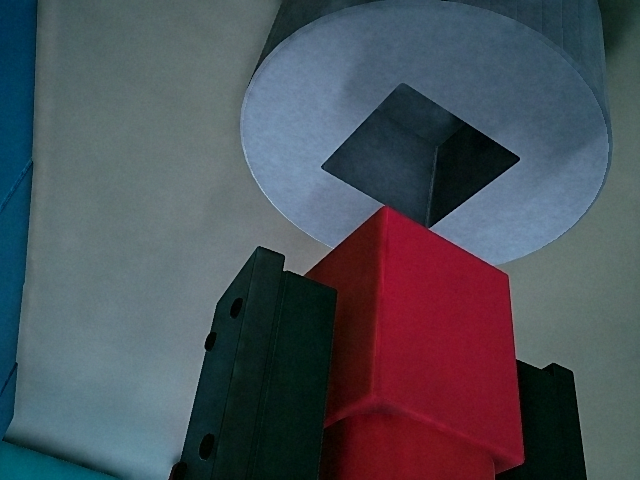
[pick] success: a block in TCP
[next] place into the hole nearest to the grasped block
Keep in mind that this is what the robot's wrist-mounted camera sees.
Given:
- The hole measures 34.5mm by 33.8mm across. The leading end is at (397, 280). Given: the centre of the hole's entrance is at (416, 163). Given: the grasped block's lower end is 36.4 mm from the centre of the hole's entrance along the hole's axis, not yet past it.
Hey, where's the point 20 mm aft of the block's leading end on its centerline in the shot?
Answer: (393, 365)
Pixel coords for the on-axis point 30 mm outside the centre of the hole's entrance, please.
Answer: (400, 263)
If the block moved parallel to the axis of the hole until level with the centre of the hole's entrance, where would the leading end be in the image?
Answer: (416, 155)
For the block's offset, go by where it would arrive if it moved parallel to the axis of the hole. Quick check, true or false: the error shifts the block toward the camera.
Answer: True
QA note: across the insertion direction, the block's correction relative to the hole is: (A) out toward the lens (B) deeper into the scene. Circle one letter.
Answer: B
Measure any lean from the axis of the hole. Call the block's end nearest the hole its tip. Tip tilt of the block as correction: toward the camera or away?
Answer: As correction, the tip should be tilted 2.9° toward the camera.
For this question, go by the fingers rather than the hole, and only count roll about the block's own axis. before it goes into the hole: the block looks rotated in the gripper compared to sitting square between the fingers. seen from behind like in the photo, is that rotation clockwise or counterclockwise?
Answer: clockwise
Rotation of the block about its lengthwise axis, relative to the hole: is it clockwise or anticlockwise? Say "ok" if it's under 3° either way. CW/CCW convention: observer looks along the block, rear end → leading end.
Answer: ok
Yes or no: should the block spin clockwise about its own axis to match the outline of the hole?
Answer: no
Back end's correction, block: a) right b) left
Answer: b
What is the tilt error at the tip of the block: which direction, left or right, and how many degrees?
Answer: Left, 5.0°
